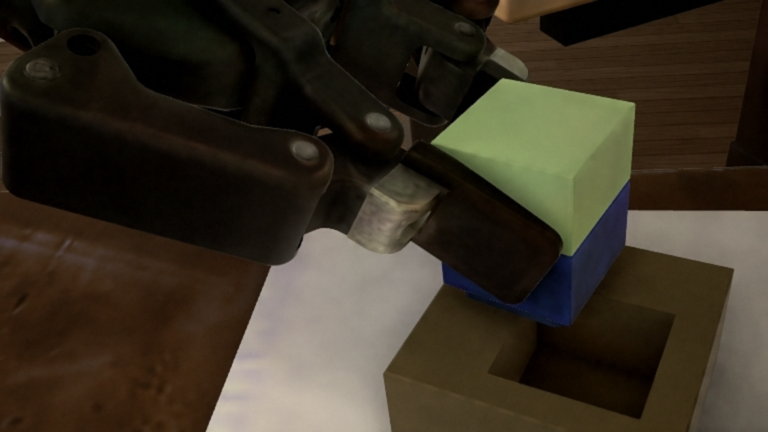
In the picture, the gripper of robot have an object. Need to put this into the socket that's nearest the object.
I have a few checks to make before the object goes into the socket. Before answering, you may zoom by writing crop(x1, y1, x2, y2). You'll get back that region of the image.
crop(338, 2, 768, 432)
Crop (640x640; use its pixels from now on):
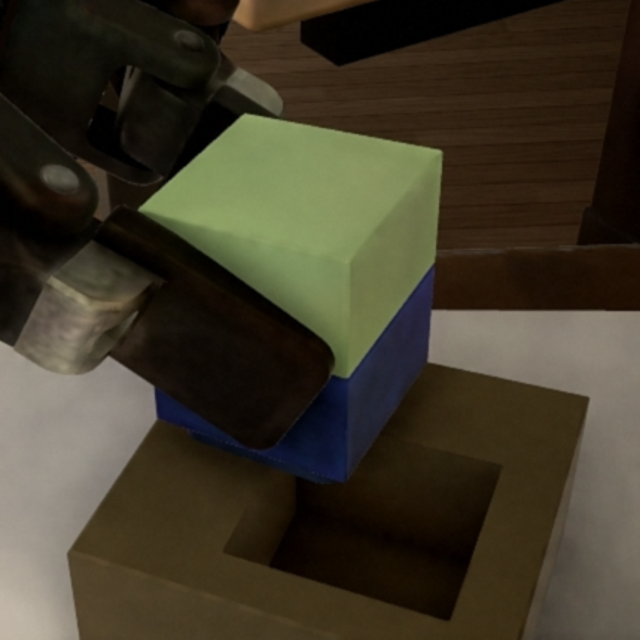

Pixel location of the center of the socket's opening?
(365, 507)

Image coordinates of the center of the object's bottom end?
(293, 412)

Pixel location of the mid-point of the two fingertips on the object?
(350, 328)

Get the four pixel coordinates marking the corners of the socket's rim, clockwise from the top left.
(296, 414), (503, 465), (449, 621), (221, 552)

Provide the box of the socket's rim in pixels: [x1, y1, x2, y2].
[221, 414, 503, 621]

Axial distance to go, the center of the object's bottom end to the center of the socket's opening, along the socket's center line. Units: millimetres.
1.4 mm

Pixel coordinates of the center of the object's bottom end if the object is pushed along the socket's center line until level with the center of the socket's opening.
(293, 419)

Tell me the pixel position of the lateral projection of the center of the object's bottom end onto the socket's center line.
(366, 500)

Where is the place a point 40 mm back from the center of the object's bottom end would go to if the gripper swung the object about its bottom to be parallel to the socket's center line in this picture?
(295, 198)

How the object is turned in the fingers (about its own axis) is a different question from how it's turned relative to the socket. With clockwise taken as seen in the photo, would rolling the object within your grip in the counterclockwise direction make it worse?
No

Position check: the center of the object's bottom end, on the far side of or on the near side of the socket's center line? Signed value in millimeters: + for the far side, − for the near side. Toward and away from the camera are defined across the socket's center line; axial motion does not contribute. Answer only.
18.9

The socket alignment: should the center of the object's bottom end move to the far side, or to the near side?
near side

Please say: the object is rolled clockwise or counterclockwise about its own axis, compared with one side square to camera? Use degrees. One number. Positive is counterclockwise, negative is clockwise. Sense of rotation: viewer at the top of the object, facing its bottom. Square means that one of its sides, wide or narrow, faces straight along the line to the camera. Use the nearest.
-26

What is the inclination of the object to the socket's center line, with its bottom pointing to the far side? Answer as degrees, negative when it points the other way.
0

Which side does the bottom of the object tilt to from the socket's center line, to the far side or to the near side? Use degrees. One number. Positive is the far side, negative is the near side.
0

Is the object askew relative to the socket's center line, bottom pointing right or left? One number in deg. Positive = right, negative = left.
1

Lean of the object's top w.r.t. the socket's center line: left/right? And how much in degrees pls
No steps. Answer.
left, 1 deg

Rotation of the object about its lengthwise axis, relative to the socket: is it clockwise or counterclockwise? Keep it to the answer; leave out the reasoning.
clockwise

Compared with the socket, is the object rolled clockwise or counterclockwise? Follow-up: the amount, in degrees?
clockwise, 7 deg

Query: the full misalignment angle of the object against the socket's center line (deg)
1 deg
